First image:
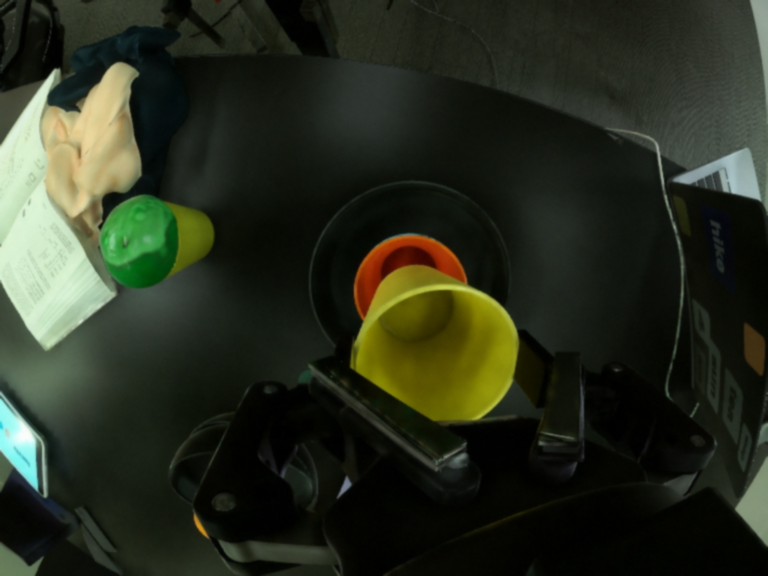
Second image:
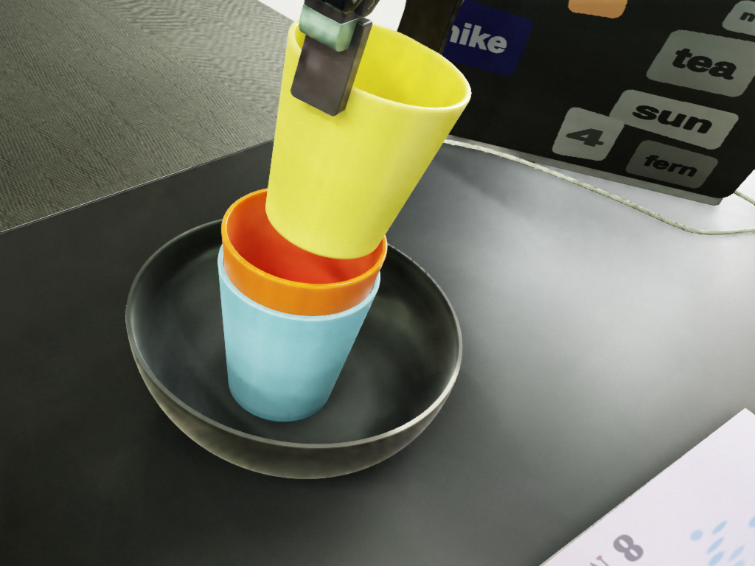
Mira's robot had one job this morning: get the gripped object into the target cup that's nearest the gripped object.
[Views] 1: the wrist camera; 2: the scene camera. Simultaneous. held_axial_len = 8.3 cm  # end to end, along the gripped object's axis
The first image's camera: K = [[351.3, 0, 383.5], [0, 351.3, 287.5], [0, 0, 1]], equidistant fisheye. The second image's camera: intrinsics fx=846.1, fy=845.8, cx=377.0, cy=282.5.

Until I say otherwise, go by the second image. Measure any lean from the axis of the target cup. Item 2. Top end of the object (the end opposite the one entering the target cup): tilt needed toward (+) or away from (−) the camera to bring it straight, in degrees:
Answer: 2.5°
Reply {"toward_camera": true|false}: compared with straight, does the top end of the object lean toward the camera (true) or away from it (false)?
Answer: {"toward_camera": false}
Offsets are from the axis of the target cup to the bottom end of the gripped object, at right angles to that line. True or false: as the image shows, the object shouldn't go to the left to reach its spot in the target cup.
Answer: False
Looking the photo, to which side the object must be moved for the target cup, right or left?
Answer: Left
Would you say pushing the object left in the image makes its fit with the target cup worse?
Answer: No
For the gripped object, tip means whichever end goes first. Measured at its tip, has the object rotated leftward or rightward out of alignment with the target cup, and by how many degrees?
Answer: Leftward, 7.8°
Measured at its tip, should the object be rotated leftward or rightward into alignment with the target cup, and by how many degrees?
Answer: Rightward, 7.8°
